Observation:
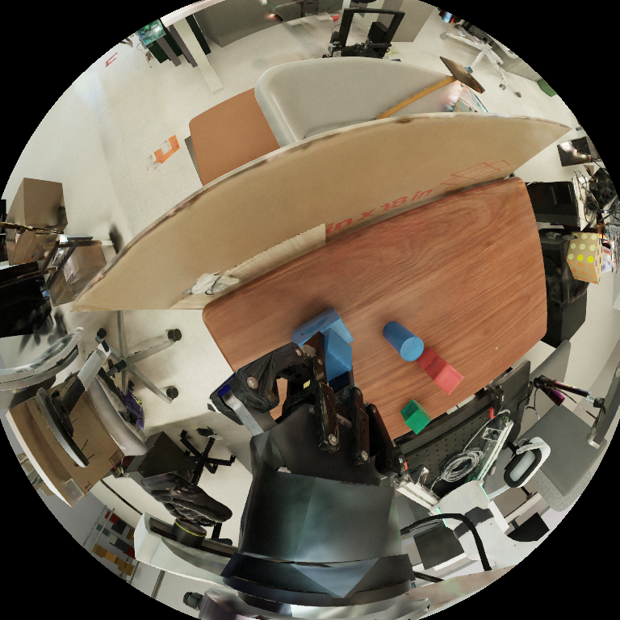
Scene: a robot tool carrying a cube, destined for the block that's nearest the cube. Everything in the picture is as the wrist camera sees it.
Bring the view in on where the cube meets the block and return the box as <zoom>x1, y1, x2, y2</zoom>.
<zoom>260, 240, 410, 390</zoom>
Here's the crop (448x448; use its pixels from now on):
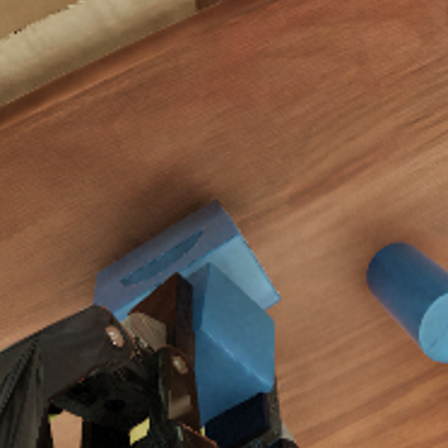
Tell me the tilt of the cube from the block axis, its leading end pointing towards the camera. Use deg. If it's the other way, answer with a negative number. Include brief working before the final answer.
Leading end at (207, 315)
20 mm back along its center line: (200, 361)
If it were straight, that would be at (215, 343)
The difference has a component of 16.1 px further from the camera
At about 3.23 px/mm, that's 16.1 / 3.23 = 5.0 mm
Its rear end leans asin(5.0 / 20) = 14° that way, so its leading end points nearer to the camera
=> +14
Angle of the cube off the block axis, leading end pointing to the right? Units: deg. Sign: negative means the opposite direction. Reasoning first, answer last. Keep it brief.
Leading end at (207, 315)
20 mm back along its center line: (200, 361)
If it were straight, that would be at (215, 343)
The difference has a component of 18.6 px to the left
At about 3.66 px/mm, that's 18.6 / 3.66 = 5.1 mm
Its rear end leans asin(5.1 / 20) = 15° that way, so its leading end points to the right
=> +15
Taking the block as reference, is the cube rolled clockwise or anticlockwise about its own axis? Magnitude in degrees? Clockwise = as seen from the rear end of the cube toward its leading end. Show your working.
Across its leading end, its midline runs from (173, 285) to (239, 342)
Matched to the block, that would run from (181, 281) to (231, 346)
So it's rolled about 12° anticlockwise
=> anticlockwise, 12°
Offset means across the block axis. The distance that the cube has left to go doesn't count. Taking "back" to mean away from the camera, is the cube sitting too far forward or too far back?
too far forward
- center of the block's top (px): (186, 314)
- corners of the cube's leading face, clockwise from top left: (139, 310), (210, 259), (276, 319), (204, 364)
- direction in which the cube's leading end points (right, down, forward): [0.16, -0.52, 0.84]
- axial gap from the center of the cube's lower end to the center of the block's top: 25.7 mm
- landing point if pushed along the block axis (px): (198, 285)
